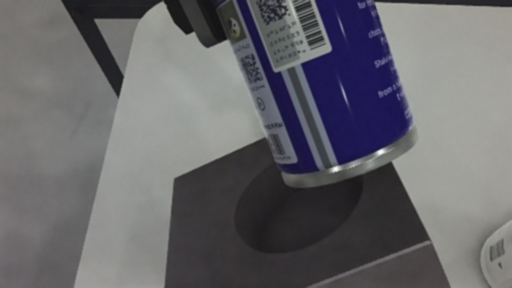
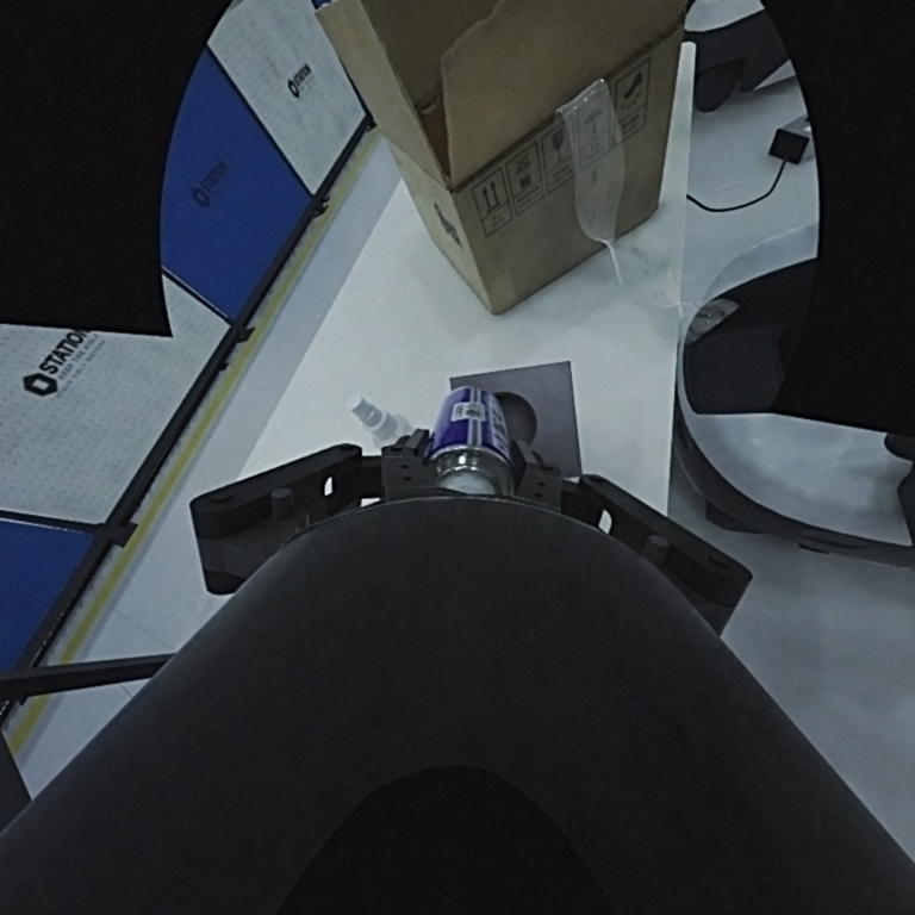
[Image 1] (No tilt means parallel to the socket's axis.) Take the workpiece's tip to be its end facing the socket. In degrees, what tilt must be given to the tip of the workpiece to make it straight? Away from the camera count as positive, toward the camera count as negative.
+24°

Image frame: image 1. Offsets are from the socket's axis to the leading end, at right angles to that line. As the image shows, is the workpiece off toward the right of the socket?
Yes

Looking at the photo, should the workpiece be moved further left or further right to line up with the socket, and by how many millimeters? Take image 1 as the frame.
Further left, 21.9 mm

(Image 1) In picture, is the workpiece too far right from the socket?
Yes

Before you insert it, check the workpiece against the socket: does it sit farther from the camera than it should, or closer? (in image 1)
Closer

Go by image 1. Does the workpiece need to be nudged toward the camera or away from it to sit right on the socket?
Away from it

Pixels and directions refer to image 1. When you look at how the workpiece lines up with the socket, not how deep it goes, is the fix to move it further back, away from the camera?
Yes

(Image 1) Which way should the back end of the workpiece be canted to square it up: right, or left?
It should be canted left.
